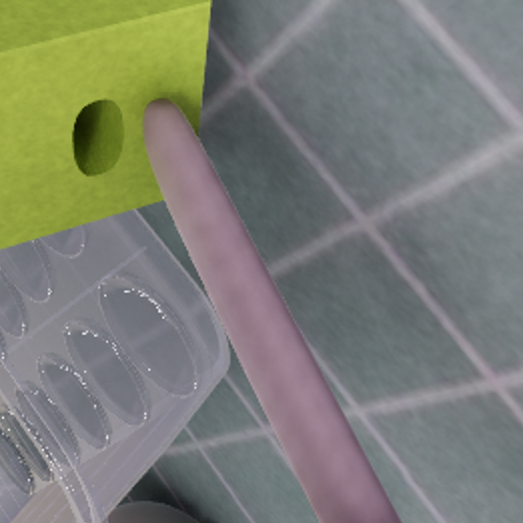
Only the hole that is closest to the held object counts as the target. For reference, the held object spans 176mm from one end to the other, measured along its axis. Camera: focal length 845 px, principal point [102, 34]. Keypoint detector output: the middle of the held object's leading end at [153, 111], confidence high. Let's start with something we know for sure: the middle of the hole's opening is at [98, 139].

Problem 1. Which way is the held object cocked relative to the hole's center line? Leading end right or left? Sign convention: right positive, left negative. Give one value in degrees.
1

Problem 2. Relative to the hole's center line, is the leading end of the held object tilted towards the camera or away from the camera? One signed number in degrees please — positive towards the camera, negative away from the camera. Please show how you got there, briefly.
If it were straight, the held object would be seen about 52° from end-on
It's seen about 48° from end-on
Its back end leans 52 - 48 = 4° towards the camera, so its leading end points away from the camera
So: -4
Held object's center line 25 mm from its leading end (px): [212, 228]
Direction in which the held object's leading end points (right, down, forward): [-0.29, -0.60, 0.75]
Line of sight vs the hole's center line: 52°
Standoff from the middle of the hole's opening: 0.1 mm
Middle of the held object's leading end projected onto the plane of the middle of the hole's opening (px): [153, 111]
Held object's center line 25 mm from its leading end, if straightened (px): [218, 231]
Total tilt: 4°
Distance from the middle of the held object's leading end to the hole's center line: 10.1 mm
